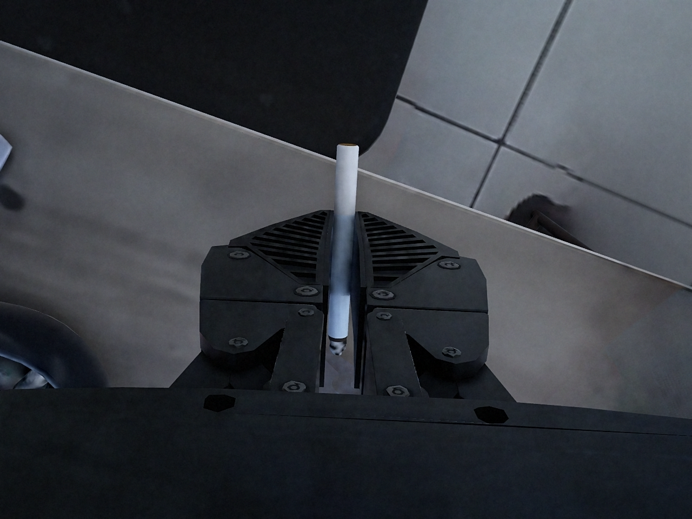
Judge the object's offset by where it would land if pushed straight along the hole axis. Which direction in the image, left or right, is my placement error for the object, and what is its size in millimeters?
Left, 10.5 mm
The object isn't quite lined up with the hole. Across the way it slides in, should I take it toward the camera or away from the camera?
toward
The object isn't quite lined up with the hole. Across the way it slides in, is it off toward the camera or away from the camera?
away
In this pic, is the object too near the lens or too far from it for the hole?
Too far
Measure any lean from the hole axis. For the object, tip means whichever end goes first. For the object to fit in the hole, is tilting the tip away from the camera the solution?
No
